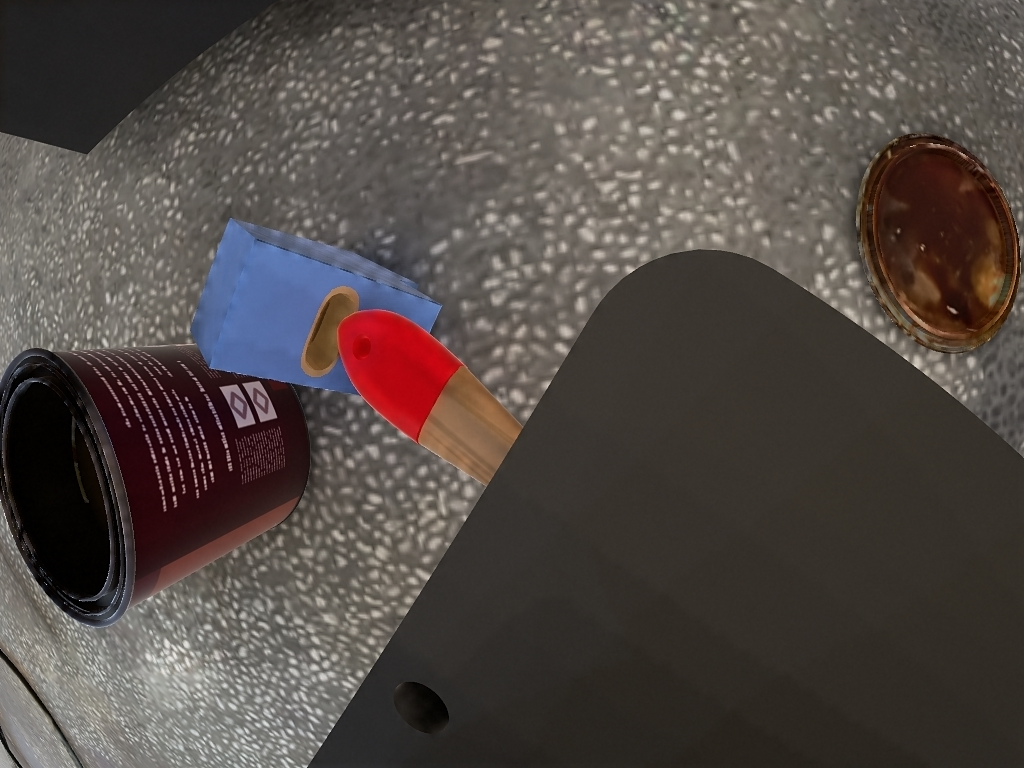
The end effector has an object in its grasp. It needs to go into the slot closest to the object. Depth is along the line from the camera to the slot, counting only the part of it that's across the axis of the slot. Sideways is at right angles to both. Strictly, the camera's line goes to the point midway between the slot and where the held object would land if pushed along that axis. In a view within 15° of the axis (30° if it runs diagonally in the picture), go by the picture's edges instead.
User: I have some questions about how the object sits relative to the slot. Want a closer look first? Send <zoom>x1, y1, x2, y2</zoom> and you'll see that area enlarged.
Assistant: <zoom>230, 190, 510, 470</zoom>
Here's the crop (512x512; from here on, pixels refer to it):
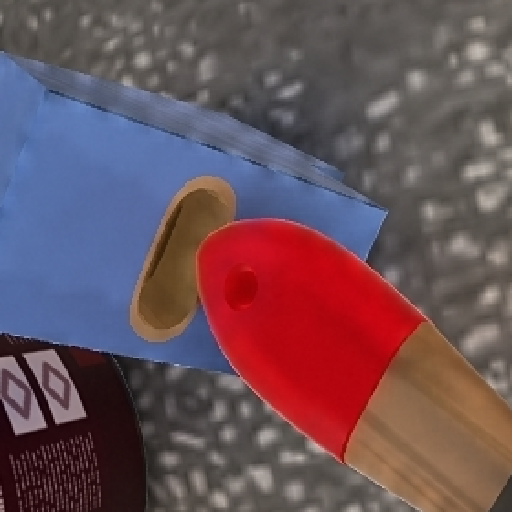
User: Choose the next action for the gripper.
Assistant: Swing the object's back end 12° nearer to the camera, pivoting on its leading end. Shift the object 0.5 cm toward the bottom of the picture and 0.2 cm nearer to the camera. Then guide it straight in.
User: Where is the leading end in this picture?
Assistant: [209, 244]
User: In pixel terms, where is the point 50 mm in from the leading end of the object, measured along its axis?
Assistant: [397, 403]
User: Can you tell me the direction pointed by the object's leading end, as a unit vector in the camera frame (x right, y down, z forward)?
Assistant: [-0.73, -0.54, 0.42]
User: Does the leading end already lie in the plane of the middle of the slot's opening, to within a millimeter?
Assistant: yes
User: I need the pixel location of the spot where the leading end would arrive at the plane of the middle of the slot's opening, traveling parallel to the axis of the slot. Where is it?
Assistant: [207, 243]
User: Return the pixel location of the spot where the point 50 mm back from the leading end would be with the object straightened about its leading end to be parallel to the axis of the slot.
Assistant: [367, 373]
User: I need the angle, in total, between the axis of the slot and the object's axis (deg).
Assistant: 12°
